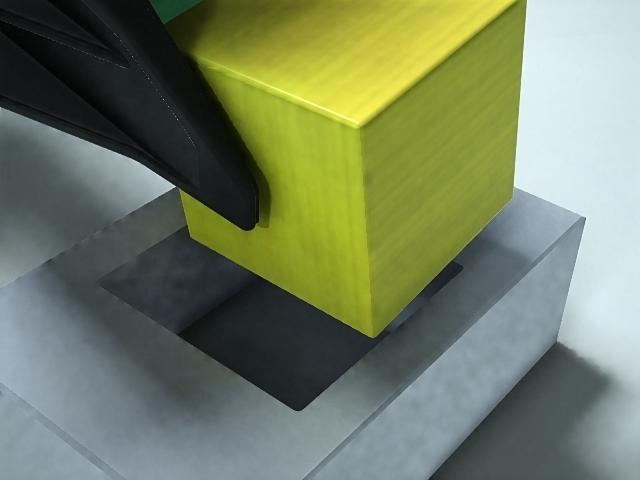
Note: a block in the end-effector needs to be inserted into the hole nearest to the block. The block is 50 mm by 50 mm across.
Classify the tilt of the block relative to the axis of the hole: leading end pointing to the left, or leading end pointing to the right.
Right
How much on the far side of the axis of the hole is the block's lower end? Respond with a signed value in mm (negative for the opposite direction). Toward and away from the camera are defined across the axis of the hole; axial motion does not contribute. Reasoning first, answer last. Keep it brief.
Leading end at (352, 218), hole at (283, 274)
Gap along the axis ≈ 7.2 mm
Pushed straight in, it lands at (350, 245)
Its miss has a component of 31.6 px further from the camera
Scale that way ≈ 2.88 px/mm
Offset = 31.6 / 2.88 = 11.0 mm
Answer: 11.0
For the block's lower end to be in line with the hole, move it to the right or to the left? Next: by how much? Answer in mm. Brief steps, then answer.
Leading end at (352, 218), hole at (283, 274)
Gap along the axis ≈ 7.2 mm
Pushed straight in, it lands at (350, 245)
Its miss has a component of 66.0 px to the right
Scale that way ≈ 4.65 px/mm
Offset = 66.0 / 4.65 = 14.2 mm
Answer: Left, 14.2 mm
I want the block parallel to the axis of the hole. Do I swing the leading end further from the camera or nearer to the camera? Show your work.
If it were straight, the block would be seen about 54° from end-on
It's seen about 48° from end-on
Its upper end leans 54 - 48 = 6° nearer to the camera, so its leading end points further from the camera
Answer: Nearer
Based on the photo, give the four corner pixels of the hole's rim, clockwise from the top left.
(93, 282), (272, 172), (465, 267), (298, 413)
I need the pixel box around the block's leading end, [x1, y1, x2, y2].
[188, 122, 514, 342]
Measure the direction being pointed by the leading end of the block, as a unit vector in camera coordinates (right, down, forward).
[0.08, 0.73, 0.68]
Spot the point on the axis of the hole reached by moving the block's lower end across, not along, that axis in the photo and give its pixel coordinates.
(283, 247)
